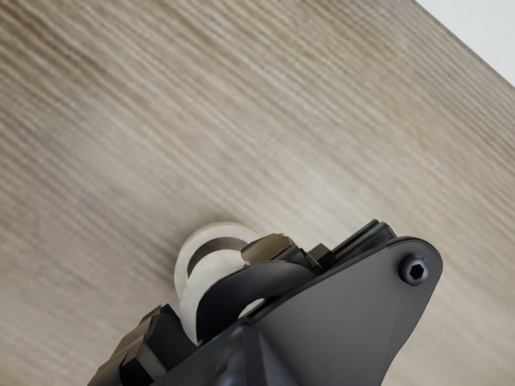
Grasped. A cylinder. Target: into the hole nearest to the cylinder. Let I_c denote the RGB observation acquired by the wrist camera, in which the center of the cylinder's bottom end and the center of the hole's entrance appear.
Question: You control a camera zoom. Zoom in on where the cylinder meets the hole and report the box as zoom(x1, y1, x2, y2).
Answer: zoom(140, 210, 290, 360)
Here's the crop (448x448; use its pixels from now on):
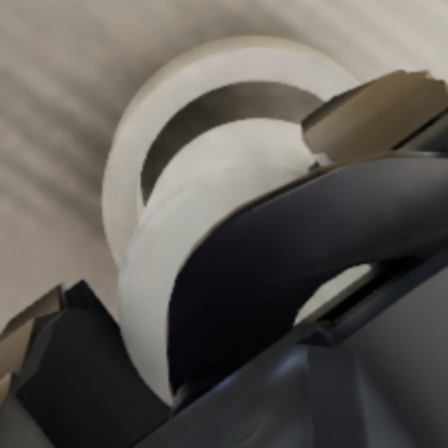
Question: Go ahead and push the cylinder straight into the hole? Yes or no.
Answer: No. Swing the cylinder's back end 4 degrees to the right, pivoting on its leading end. Shift the cylinder 0.17 cm toward the top of the picture. Then guide it straight in.
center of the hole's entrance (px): (257, 199)
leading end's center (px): (260, 231)
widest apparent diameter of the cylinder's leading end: 229 px
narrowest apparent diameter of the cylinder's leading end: 223 px
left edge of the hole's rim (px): (135, 202)
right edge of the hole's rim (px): (376, 195)
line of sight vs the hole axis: 14 degrees
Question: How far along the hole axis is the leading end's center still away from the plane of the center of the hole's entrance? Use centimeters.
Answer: Can't tell exactly when looking along the axis: about 0.00 to 1.50 cm. A look from the side would settle it.
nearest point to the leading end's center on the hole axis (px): (262, 217)
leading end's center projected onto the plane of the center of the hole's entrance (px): (255, 211)
